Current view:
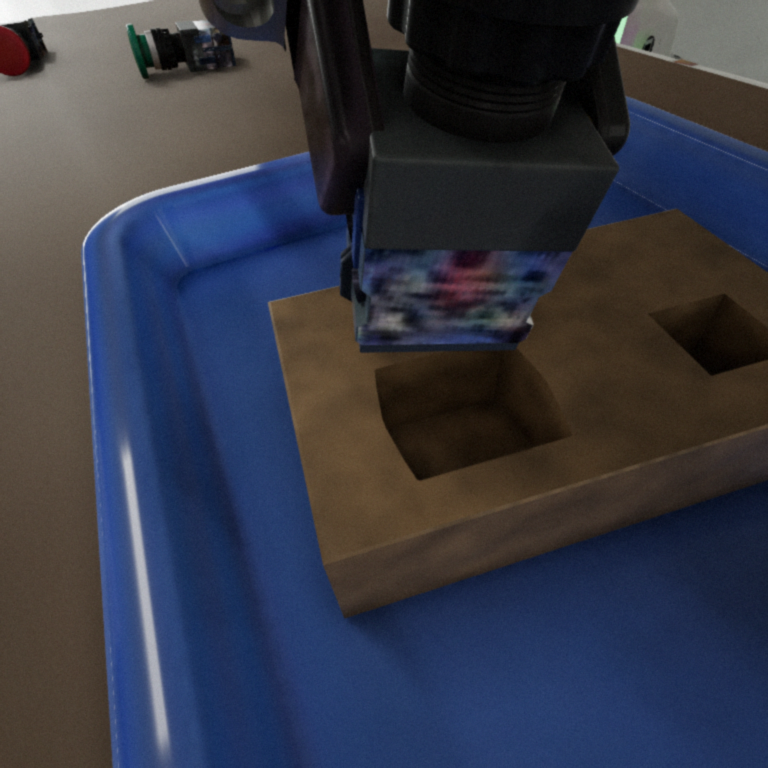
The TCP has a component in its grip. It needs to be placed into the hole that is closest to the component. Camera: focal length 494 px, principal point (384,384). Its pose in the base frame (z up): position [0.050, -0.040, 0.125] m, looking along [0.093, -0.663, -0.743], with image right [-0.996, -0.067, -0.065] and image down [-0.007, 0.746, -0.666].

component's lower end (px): (428,297)
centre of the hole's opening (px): (466,400)
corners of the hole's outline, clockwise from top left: (365,371), (512,334), (582,433), (406,484)
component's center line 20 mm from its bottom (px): (449,214)
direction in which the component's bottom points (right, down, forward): [-0.10, 0.56, 0.82]
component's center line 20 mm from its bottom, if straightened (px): (428,205)
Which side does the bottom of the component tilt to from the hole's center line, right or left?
left
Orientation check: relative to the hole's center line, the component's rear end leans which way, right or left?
right
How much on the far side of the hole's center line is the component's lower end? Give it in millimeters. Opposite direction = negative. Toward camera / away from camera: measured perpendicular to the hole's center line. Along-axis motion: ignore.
4.2
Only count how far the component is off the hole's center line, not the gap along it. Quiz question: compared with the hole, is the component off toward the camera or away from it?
Away from it
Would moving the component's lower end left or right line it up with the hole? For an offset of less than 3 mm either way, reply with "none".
right
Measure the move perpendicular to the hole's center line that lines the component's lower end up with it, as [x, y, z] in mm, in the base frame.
[-9.0, 4.7, 0.0]
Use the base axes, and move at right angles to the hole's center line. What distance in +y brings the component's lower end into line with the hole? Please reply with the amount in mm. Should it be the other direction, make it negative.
4.7
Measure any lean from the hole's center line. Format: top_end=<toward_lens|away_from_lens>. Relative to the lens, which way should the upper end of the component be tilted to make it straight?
top_end=away_from_lens
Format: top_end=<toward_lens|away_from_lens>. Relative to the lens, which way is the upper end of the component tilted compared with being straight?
top_end=toward_lens
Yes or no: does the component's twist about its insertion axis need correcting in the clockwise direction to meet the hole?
No
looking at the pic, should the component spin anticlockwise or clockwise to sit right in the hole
anticlockwise
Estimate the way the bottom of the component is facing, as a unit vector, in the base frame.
[0.18, -0.12, -0.98]
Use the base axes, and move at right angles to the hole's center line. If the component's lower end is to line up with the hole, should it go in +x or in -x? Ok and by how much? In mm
-x, 9.0 mm
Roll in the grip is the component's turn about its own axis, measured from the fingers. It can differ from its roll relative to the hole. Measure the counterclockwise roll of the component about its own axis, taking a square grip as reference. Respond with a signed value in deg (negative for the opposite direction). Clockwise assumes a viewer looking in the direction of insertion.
-10
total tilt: 12°
